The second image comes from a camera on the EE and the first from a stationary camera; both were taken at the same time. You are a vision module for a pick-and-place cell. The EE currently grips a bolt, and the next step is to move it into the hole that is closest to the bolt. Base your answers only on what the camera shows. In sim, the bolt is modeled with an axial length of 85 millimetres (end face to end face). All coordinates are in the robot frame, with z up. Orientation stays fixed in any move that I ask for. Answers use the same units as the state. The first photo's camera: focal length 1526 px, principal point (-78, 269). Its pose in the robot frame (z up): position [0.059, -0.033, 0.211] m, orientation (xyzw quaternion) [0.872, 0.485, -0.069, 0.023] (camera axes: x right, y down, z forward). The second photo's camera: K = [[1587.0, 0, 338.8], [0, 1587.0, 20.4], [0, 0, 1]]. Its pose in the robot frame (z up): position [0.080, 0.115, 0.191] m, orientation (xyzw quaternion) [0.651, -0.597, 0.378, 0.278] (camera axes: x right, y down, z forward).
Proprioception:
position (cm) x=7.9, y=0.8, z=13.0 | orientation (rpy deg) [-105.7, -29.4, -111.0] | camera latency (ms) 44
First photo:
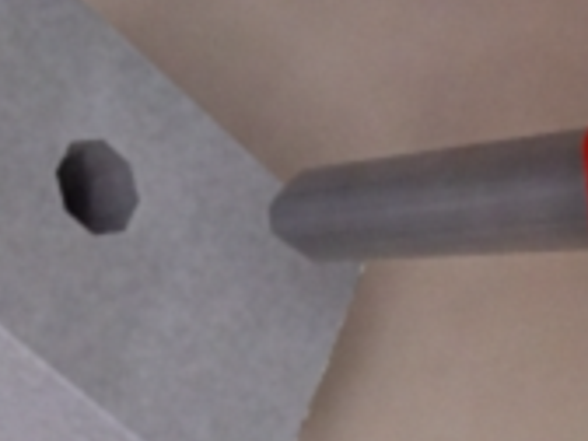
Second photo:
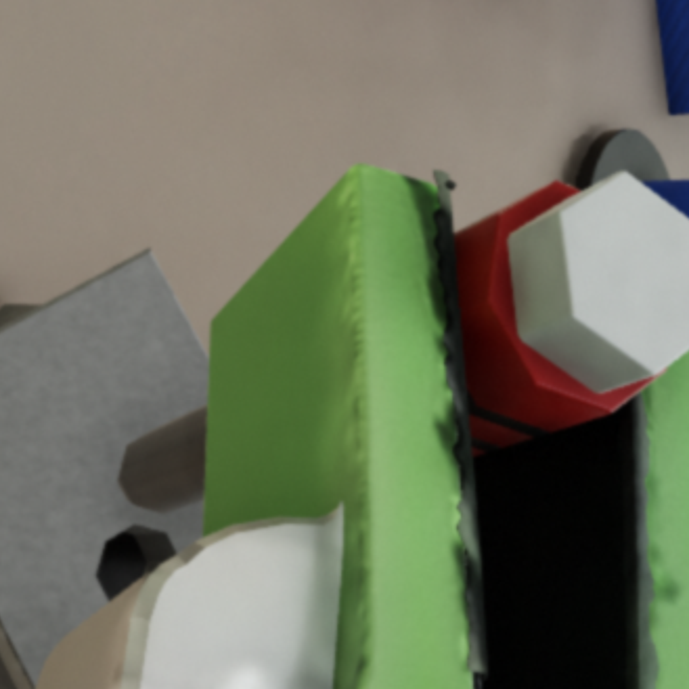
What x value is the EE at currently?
7.9

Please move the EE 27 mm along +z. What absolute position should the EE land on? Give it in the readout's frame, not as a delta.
x=7.9, y=0.8, z=15.7

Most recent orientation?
[-105.7, -29.4, -111.0]
